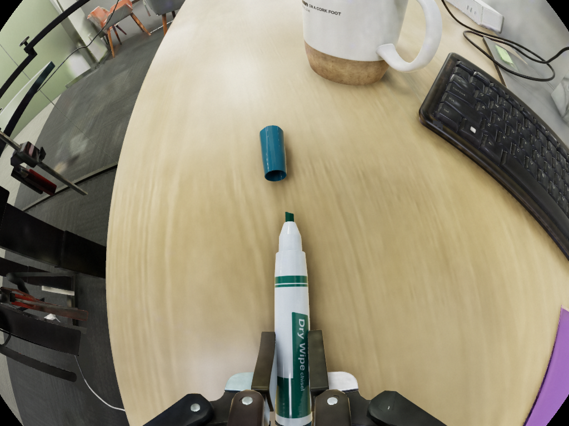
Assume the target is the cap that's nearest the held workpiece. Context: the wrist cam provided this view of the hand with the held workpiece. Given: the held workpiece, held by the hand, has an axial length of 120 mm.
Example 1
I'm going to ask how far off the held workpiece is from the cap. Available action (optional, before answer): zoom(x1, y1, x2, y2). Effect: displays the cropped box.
zoom(220, 130, 350, 260)
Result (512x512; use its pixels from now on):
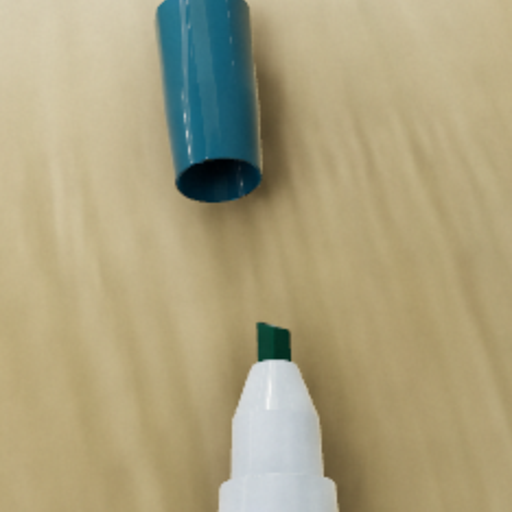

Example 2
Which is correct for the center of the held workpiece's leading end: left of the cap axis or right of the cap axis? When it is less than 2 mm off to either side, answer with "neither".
right

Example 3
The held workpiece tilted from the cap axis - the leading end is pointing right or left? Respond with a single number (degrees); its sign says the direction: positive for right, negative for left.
5

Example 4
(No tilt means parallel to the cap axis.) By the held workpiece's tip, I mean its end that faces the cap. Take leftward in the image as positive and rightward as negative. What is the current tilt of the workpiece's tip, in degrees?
-5°

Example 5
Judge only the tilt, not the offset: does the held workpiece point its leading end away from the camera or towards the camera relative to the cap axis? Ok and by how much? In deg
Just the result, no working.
1° towards

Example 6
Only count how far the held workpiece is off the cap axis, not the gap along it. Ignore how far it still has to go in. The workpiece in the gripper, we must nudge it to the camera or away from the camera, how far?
Away from the camera, 1.7 mm.

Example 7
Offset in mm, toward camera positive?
1.7 mm
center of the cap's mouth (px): [219, 181]
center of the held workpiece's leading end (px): [269, 319]
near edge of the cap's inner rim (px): [215, 158]
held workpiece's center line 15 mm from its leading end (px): [272, 419]
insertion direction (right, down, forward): [-0.11, -0.92, 0.38]
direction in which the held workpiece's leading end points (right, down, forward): [-0.02, -0.93, 0.37]
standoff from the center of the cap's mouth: 25.3 mm
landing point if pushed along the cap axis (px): [251, 171]
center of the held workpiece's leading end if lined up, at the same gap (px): [234, 328]
